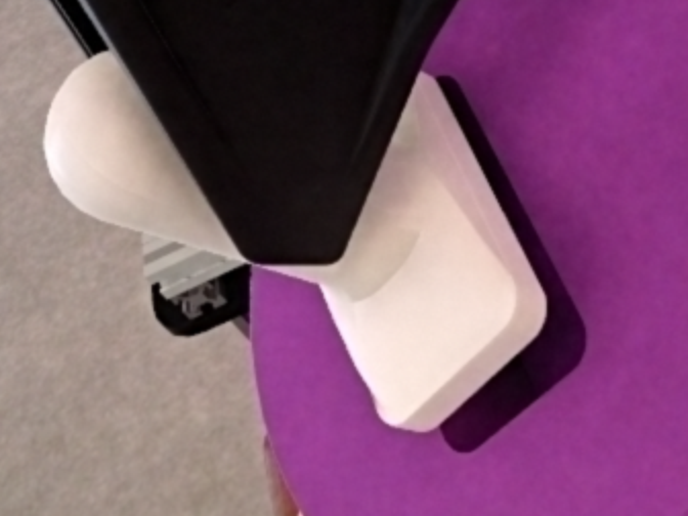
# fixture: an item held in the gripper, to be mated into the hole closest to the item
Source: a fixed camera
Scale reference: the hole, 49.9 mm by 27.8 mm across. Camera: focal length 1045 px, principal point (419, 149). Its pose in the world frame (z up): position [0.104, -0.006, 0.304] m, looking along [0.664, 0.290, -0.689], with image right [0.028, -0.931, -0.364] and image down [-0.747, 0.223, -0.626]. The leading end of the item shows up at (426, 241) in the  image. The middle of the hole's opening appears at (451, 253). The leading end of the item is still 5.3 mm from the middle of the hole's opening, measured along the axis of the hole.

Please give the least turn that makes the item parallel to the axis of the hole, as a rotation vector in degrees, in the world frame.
[-2, -7, 3]
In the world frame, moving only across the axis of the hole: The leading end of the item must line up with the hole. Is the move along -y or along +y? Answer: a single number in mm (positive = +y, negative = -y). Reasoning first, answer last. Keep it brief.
Move toward the bottom of the picture ≈ 1.1 mm, along [-0.80, 0.35, -0.49]
Move to the far side ≈ 0.1 mm, along [0.51, 0.83, -0.23]
y: 1.1 × 0.35 + 0.1 × 0.83 = 0.5 mm
=> 0.5
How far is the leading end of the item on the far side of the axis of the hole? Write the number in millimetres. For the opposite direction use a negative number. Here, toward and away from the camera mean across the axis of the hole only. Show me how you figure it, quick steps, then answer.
Leading end at (426, 241), hole at (451, 253)
Gap along the axis ≈ 5.3 mm
Pushed straight in, it lands at (453, 245)
Its miss has a component of 0.8 px to the near side
Scale that way ≈ 5.06 px/mm
Offset = 0.8 / 5.06 = 0.2 mm
=> -0.2
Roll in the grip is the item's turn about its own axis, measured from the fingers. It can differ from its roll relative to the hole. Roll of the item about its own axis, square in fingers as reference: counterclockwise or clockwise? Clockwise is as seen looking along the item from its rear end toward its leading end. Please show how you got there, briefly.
Across its leading end, its midline runs from (368, 300) to (488, 177)
Square in the fingers, that would run from (382, 323) to (471, 157)
So it's rolled about 22° clockwise
=> Clockwise
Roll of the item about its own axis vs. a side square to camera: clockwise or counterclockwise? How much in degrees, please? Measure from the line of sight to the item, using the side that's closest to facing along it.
35° clockwise
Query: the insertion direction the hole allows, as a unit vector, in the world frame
[0.33, -0.43, -0.84]
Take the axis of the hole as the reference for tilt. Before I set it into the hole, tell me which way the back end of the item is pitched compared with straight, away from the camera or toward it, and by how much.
Away from the camera by 2°
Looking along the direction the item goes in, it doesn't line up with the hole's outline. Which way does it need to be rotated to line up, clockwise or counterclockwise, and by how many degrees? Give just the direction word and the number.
clockwise 4
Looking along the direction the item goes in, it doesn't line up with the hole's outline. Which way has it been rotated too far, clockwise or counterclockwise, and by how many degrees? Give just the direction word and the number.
counterclockwise 4
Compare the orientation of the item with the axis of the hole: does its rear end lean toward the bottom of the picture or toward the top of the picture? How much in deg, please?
7° up
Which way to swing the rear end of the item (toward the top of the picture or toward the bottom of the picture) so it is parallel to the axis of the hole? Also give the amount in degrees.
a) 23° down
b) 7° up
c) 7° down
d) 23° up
c
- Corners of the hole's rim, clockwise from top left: (447, 62), (598, 349), (455, 466), (340, 181)
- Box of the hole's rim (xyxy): [340, 62, 598, 466]
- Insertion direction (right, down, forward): [0.72, 0.18, 0.67]
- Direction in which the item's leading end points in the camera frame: [0.72, 0.31, 0.62]
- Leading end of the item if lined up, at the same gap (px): (424, 249)
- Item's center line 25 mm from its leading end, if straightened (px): (278, 215)
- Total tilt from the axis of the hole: 8°
